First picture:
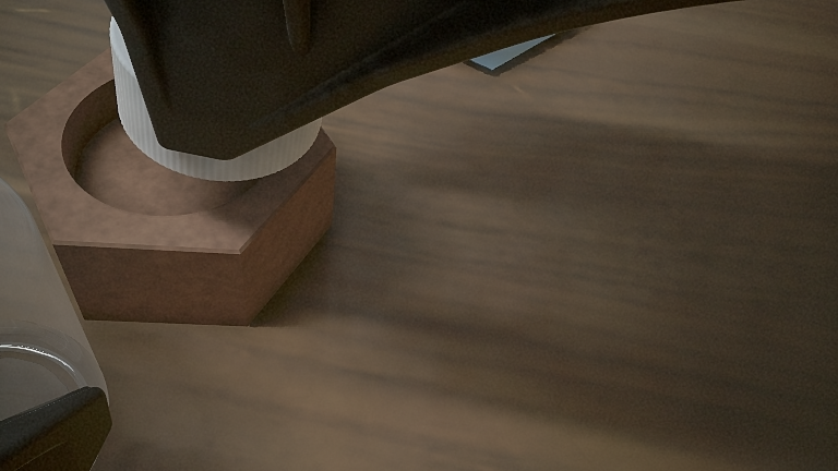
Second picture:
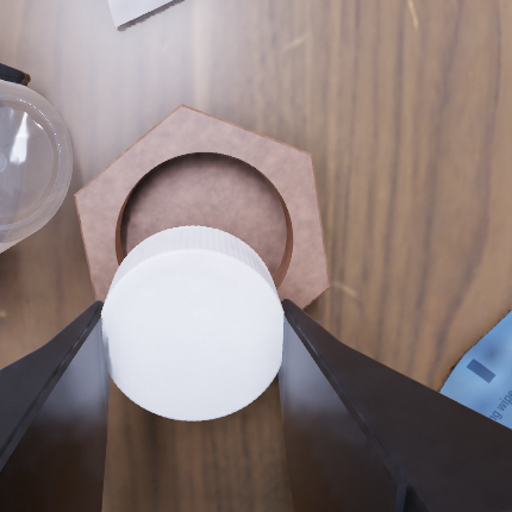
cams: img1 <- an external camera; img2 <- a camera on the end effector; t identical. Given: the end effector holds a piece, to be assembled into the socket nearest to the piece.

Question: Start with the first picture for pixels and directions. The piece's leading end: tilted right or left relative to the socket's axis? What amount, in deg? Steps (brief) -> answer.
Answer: Leading end at [223, 105]
10 mm back along its center line: [224, 65]
If it were straight, that would be at [219, 64]
The difference has a component of 5.1 px right
At about 5.77 px/mm, that's 5.1 / 5.77 = 0.9 mm
Its tail end leans asin(0.9 / 10) = 5° that way, so its leading end points left
Final answer: 5° left
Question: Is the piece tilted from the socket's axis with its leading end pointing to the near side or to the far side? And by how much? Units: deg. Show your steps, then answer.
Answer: If it were straight, the piece would be seen about 47° from end-on
It's seen about 45° from end-on
Its tail end leans 47 - 45 = 2° to the near side, so its leading end points to the far side
Final answer: 2° to the far side
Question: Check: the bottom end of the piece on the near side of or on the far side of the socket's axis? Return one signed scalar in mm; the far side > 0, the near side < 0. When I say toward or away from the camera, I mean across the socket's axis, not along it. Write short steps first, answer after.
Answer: Leading end at [223, 105], socket at [173, 134]
Gap along the axis ≈ 13.6 mm
Pushed straight in, it lands at [228, 155]
Its miss has a component of 26.3 px to the near side
Scale that way ≈ 3.57 px/mm
Offset = 26.3 / 3.57 = 7.4 mm
Final answer: -7.4
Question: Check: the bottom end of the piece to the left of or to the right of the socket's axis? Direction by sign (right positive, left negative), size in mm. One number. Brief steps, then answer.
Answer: Leading end at [223, 105], socket at [173, 134]
Gap along the axis ≈ 13.6 mm
Pushed straight in, it lands at [228, 155]
Its miss has a component of 51.2 px right
Scale that way ≈ 5.1 px/mm
Offset = 51.2 / 5.1 = 10.0 mm
Final answer: 10.0
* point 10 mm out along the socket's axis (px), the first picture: [167, 98]
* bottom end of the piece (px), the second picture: [192, 307]
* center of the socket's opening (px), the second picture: [204, 242]
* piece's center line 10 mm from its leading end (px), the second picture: [192, 325]
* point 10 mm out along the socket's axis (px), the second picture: [205, 249]
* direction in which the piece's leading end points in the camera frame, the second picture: [-0.11, -0.32, 0.94]
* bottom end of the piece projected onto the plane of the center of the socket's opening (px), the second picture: [192, 292]
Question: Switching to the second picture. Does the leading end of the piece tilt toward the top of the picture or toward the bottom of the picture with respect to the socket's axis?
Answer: up
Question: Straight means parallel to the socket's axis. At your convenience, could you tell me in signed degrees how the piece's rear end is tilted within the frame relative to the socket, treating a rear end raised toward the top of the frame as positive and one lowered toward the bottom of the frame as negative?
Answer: -6°
